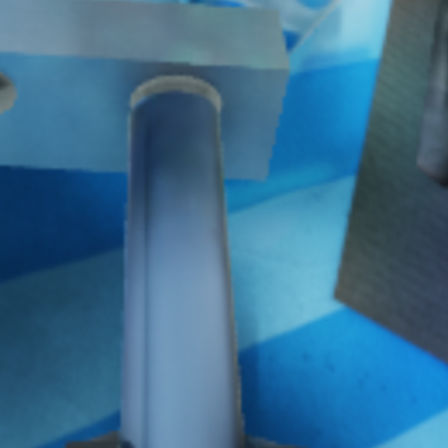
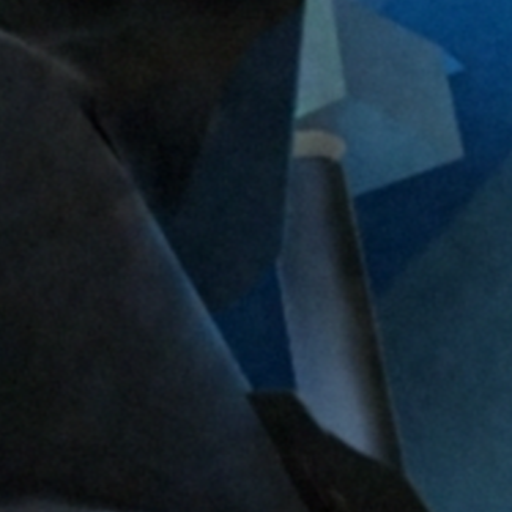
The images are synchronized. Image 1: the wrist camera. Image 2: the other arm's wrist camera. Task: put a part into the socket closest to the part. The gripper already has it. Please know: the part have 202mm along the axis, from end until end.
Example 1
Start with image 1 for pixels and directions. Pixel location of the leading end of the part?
(174, 115)
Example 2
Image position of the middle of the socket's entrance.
(175, 103)
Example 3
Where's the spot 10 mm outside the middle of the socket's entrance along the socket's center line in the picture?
(175, 119)
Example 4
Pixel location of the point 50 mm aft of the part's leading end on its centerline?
(176, 213)
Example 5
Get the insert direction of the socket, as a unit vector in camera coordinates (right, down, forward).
[0.04, -0.66, 0.75]
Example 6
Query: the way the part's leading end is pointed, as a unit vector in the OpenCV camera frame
[0.03, -0.72, 0.70]
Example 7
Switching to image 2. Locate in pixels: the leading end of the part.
(302, 172)
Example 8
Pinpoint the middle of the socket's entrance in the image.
(302, 150)
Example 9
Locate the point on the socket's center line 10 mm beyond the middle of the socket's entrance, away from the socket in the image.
(305, 177)
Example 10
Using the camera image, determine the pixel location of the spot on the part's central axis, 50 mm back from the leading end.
(330, 317)
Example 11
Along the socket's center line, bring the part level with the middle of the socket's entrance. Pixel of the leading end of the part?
(300, 151)
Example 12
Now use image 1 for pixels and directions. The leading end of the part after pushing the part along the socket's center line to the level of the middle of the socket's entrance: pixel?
(173, 102)
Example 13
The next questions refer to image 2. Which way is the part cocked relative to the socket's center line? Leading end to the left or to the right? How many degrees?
left, 3°
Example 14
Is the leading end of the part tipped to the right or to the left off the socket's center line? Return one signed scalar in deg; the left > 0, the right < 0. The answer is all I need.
3
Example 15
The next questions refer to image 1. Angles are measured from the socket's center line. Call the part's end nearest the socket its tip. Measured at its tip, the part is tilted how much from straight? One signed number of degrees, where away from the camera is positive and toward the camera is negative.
-4°
